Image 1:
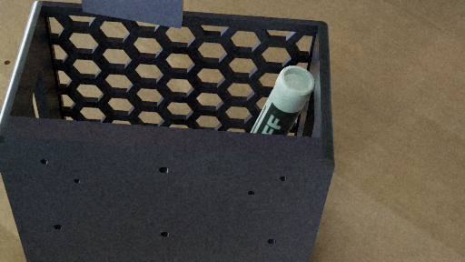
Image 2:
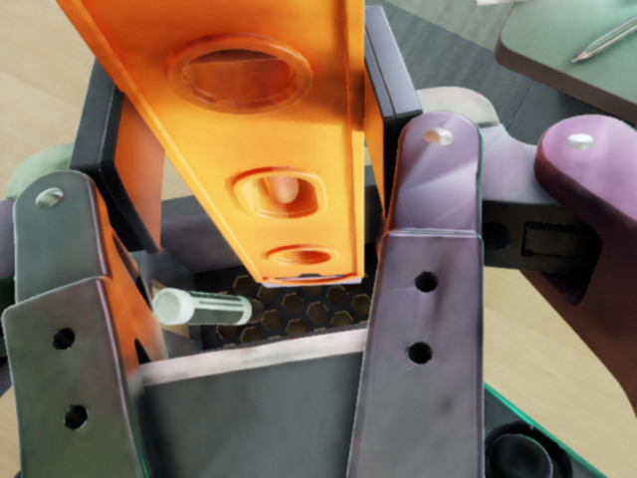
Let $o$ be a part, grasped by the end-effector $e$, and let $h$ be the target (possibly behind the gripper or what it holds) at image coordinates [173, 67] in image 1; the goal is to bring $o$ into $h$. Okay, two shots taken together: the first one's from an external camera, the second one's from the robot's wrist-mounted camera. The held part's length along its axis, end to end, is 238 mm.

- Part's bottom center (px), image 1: [133, 13]
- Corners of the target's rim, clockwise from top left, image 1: [41, 5], [318, 25], [322, 138], [9, 116]
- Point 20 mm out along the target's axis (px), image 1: [173, 33]
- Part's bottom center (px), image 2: [312, 275]
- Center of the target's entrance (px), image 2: [273, 268]
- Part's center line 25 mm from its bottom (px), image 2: [308, 263]
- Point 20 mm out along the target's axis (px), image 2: [268, 259]
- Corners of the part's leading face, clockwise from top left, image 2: [264, 268], [359, 263], [360, 283], [264, 287]
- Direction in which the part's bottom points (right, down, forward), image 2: [0.04, 0.26, 0.97]
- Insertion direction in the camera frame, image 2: [0.03, 0.23, 0.97]
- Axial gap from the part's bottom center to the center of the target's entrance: 20.0 mm
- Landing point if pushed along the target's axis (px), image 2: [313, 283]
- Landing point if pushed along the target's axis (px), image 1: [135, 47]
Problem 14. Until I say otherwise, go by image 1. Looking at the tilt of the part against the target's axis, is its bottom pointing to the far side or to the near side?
Far side
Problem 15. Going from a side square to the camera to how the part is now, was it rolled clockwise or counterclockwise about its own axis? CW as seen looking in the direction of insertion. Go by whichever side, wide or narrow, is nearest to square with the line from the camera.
Clockwise
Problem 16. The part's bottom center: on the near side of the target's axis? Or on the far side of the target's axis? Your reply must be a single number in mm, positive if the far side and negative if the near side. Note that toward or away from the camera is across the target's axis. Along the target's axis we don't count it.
12.6
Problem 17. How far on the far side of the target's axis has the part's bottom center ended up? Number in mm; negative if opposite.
12.6
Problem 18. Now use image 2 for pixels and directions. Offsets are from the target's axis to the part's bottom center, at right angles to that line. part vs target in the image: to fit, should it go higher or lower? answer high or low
high
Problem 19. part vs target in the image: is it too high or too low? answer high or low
low
